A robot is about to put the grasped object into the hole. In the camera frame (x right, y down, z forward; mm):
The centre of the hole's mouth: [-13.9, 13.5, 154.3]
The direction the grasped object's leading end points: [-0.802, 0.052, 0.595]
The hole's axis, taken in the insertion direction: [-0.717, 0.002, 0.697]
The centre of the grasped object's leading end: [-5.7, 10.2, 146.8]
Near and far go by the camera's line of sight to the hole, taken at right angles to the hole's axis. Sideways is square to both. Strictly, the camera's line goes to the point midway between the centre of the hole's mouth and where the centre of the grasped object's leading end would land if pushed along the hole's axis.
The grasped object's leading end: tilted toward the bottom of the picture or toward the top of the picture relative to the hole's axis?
Down
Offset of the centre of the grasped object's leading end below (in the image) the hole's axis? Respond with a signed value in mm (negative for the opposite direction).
-3.3
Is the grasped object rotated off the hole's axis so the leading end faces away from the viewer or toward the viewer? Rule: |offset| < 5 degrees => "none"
Toward
